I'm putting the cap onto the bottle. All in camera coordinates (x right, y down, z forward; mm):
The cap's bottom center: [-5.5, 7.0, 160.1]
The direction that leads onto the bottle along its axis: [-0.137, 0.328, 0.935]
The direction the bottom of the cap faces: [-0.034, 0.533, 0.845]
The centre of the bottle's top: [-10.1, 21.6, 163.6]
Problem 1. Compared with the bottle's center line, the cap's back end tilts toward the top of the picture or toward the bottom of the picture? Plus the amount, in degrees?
13° up
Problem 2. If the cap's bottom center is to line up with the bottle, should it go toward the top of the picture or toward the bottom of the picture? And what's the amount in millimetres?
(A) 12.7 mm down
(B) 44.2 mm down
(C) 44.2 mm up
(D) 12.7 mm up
A
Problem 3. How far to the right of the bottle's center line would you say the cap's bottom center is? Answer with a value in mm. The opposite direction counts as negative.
3.5
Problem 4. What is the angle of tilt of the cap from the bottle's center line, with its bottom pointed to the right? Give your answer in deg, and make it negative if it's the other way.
6
